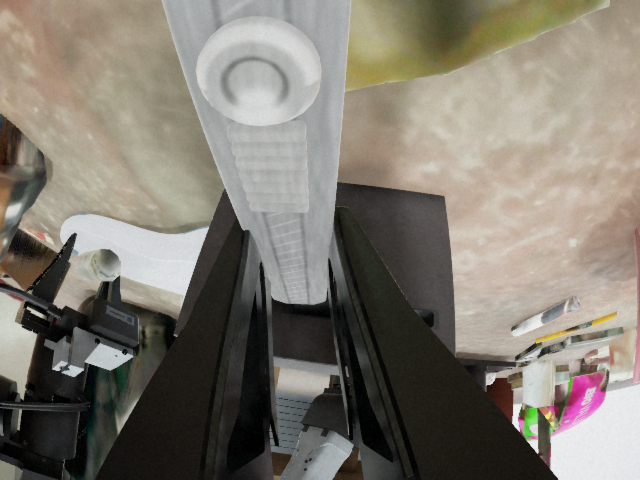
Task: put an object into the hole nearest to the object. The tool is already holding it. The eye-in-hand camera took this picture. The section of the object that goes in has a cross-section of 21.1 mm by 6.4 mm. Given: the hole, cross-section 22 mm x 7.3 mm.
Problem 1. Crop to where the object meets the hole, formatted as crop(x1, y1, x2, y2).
crop(190, 170, 360, 340)
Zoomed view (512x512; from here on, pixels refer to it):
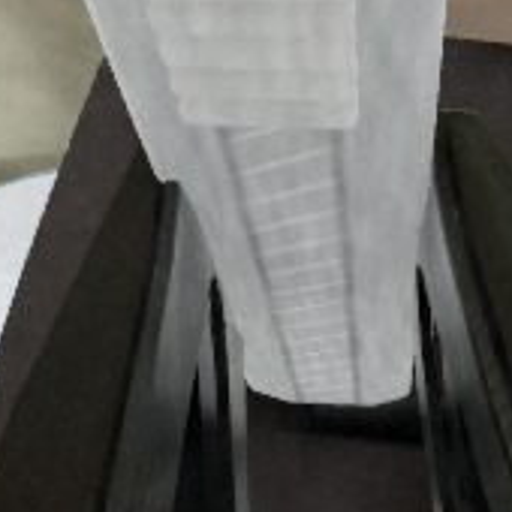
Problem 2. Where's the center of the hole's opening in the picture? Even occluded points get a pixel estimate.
(376, 413)
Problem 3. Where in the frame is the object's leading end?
(331, 383)
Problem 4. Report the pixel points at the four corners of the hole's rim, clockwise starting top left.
(301, 378), (459, 399), (454, 449), (292, 427)
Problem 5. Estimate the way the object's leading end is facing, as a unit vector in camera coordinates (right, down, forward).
[-0.01, 0.47, 0.89]
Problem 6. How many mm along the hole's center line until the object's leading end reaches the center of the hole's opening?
2.5 mm
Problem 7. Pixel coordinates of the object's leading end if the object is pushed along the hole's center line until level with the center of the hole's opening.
(332, 390)
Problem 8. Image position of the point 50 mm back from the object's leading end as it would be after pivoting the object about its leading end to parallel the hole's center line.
(297, 178)
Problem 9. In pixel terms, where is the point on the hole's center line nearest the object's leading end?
(376, 407)
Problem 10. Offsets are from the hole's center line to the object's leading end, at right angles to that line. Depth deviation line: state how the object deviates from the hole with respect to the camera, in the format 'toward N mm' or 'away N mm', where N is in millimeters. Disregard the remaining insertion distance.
away 4.1 mm
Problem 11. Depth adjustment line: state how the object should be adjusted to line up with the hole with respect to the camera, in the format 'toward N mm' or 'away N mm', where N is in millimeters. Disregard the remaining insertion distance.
toward 4.1 mm
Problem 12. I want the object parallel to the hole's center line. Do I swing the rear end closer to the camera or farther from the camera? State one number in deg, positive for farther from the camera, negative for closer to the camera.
4
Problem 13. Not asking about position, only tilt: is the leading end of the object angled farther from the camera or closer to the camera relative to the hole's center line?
farther
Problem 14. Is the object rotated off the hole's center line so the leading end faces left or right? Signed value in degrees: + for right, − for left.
0
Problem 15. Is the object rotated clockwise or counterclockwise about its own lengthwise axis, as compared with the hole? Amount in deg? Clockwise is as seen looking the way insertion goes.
counterclockwise, 6 degrees
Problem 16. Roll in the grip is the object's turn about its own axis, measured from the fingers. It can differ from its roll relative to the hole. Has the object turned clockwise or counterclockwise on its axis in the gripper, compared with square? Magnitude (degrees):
clockwise, 8 degrees
